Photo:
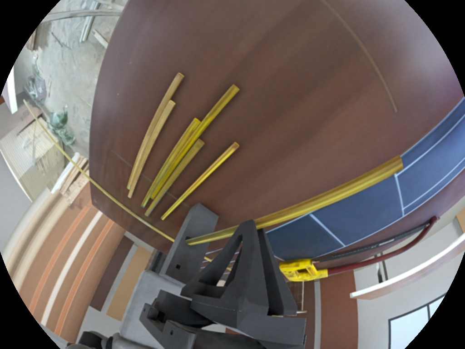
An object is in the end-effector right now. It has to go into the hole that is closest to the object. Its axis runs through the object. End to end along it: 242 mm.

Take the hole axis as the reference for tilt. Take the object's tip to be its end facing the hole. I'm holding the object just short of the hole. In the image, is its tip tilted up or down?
Up
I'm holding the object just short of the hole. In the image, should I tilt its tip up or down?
Down
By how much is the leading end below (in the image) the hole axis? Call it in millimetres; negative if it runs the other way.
2.8
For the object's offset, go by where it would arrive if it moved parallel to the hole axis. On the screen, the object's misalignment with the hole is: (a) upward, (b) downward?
(b) downward
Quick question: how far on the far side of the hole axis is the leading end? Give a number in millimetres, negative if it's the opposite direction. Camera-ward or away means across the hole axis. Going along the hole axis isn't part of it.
-4.8
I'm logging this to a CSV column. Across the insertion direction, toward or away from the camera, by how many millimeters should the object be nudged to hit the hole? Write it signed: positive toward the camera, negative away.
-4.8
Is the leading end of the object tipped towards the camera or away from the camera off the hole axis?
away
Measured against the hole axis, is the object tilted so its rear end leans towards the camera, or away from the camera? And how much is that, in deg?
towards, 2°
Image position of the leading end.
(188, 242)
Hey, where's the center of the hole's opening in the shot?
(189, 239)
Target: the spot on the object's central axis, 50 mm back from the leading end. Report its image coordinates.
(207, 238)
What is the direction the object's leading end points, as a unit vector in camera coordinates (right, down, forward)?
[-0.65, 0.42, 0.63]
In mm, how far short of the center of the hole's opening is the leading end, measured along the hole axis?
Can't tell exactly from this far: roughly 0 to 14 mm. A closer look would settle it.
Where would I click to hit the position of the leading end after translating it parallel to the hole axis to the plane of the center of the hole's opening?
(188, 242)
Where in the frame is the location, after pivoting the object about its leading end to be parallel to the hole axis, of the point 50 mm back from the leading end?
(206, 233)
